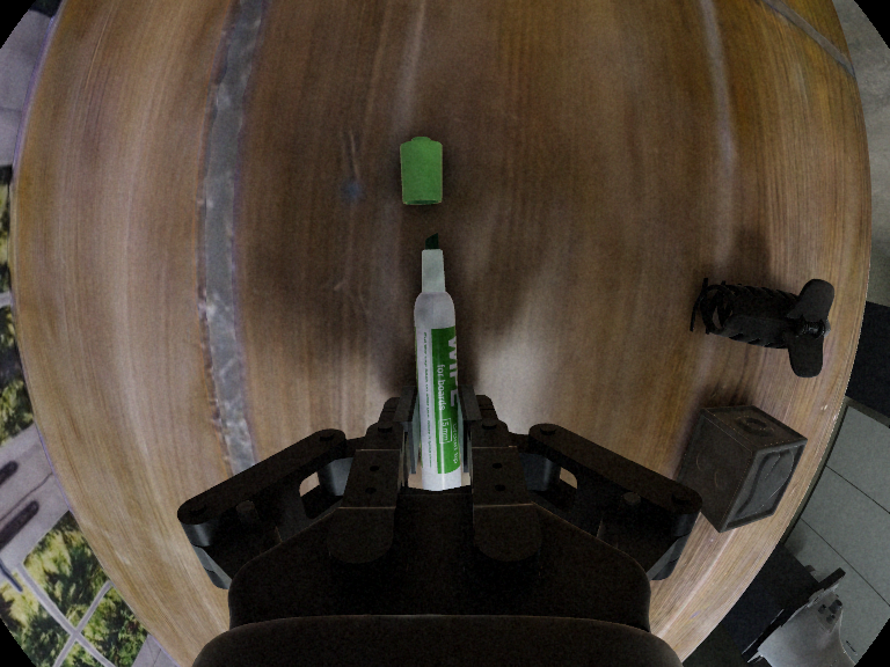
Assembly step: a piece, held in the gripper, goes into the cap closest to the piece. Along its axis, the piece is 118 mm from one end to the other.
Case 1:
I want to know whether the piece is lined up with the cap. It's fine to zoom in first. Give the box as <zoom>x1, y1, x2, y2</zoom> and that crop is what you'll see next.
<zoom>370, 150, 520, 300</zoom>
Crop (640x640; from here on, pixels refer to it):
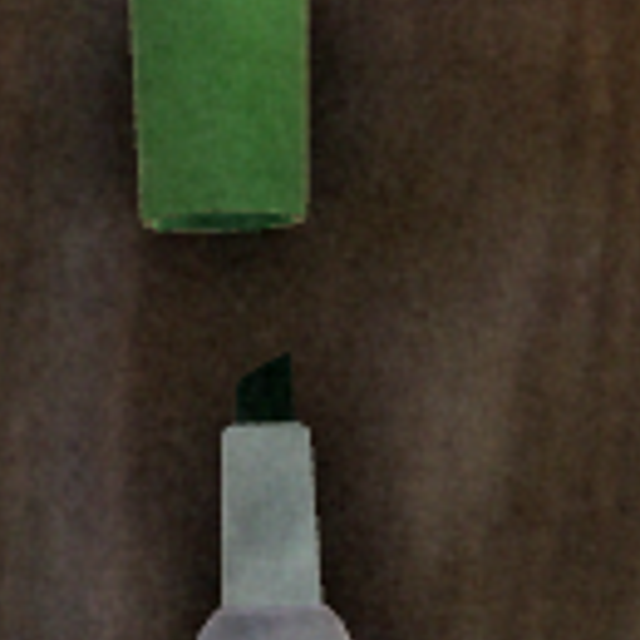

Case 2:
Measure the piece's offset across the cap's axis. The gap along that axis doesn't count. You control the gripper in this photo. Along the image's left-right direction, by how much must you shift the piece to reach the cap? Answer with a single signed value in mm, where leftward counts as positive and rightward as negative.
+4 mm

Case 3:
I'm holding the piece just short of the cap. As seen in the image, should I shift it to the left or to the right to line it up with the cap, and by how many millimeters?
To the left, 4 mm

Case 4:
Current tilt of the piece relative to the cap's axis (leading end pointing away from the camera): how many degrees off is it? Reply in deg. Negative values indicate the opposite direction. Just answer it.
1.6

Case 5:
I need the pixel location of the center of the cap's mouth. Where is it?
x=224, y=221

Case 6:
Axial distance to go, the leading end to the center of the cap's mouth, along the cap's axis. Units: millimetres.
13 mm

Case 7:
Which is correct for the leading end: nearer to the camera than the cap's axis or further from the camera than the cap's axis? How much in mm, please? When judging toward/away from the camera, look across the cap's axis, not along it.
Hard to tell from this view: somewhere between 14 mm nearer and 1 mm further. I'd look again from closer, or from another side.

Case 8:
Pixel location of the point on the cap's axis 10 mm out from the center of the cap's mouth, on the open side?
x=227, y=326

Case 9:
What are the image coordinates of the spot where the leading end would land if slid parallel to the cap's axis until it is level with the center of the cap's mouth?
x=268, y=213

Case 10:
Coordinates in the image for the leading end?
x=272, y=353

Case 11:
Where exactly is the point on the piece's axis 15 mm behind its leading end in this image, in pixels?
x=278, y=517

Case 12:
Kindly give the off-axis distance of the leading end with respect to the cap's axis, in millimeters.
6
